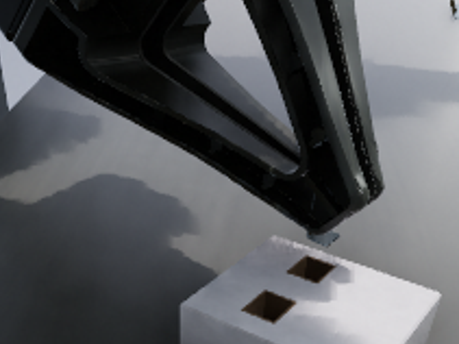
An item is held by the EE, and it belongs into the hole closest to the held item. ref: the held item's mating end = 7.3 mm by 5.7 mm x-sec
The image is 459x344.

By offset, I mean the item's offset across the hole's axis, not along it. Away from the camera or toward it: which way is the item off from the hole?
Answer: away
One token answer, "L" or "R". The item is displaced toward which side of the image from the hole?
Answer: R
